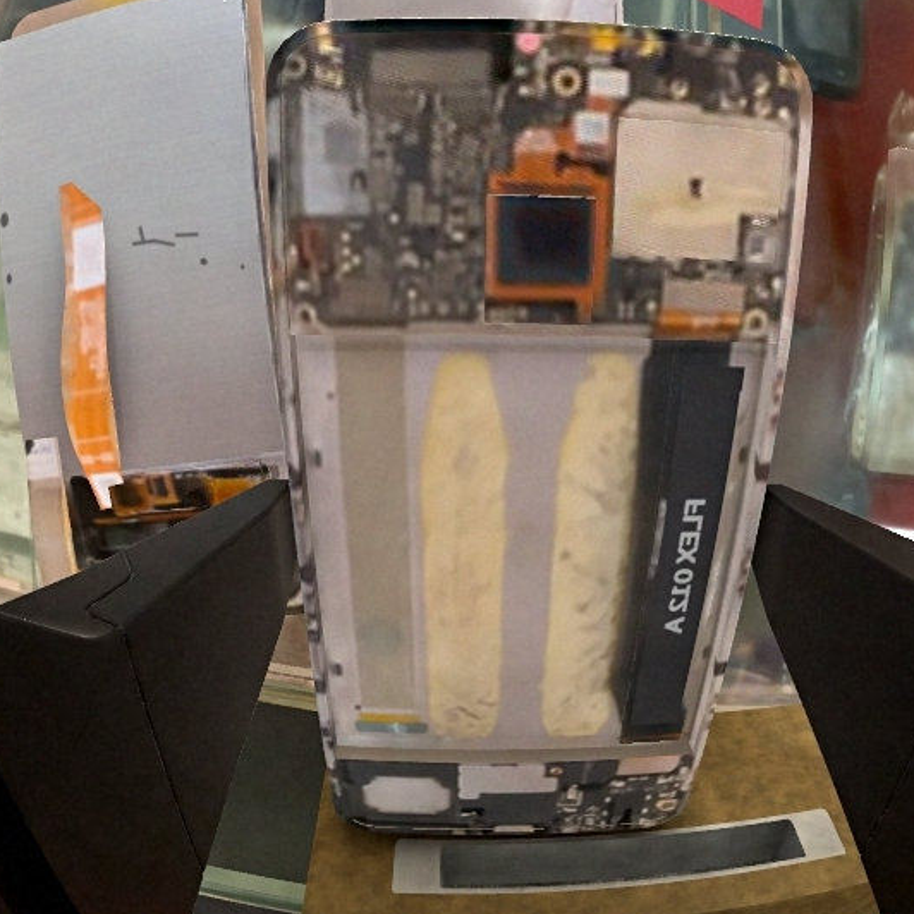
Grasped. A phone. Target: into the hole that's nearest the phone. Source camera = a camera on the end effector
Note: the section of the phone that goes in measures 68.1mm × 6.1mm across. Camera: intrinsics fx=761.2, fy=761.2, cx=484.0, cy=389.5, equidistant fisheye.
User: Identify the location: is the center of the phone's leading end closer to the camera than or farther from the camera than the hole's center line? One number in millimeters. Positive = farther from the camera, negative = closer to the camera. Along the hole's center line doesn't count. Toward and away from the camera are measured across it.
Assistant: 3.5
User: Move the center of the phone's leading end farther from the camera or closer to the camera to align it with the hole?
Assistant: Closer
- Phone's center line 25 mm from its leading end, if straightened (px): (515, 740)
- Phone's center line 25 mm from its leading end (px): (514, 741)
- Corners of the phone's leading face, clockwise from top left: (357, 809), (657, 805), (663, 827), (354, 831)
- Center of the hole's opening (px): (628, 859)
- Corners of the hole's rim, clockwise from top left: (440, 844), (790, 818), (806, 856), (439, 888)
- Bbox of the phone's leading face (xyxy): [354, 805, 663, 831]
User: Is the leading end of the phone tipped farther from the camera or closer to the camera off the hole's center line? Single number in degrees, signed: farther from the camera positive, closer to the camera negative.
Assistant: 0
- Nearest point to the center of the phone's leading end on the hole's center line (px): (629, 852)
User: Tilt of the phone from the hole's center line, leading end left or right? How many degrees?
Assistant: 0°
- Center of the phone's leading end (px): (509, 823)
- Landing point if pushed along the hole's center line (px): (509, 830)
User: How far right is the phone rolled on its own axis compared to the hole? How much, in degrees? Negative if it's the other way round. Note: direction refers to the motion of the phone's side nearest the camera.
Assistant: -1
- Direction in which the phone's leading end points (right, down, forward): [-0.02, 0.94, 0.34]
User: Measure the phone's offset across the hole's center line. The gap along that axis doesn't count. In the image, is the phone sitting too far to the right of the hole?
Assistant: No
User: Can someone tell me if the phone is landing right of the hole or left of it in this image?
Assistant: It's landing left of it.
